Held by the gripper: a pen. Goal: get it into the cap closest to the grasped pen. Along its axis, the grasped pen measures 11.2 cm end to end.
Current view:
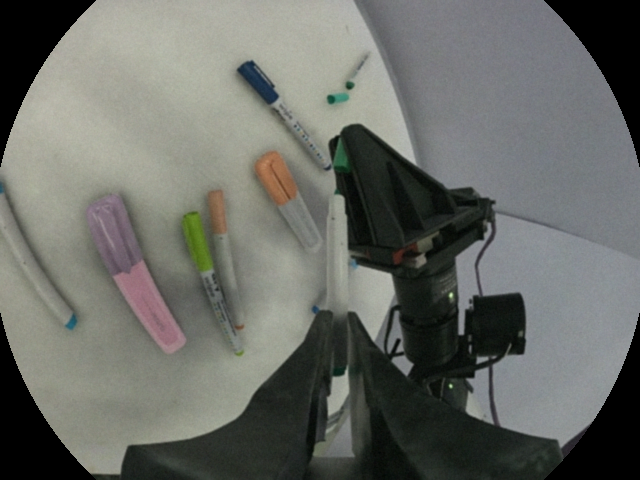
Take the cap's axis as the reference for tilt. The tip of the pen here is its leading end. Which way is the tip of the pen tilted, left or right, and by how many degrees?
Left, 13 degrees
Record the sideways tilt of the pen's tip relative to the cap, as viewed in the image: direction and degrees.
Left, 13°
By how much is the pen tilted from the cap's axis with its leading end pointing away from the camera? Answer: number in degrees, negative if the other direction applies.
14
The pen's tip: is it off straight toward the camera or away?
Away, by 14°.
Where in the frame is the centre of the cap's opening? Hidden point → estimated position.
(341, 169)
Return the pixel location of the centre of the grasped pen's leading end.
(336, 189)
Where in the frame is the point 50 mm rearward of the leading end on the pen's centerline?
(337, 267)
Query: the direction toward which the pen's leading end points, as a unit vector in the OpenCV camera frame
[0.01, -0.96, 0.28]
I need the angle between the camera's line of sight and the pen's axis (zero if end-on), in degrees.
61°
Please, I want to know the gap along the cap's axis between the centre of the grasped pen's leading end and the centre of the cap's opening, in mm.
14 mm
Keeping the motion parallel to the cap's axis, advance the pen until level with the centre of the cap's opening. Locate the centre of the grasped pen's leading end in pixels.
(341, 169)
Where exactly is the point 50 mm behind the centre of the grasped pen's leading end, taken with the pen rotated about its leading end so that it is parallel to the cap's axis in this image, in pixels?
(318, 265)
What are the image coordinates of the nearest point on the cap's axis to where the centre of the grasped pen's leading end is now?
(336, 188)
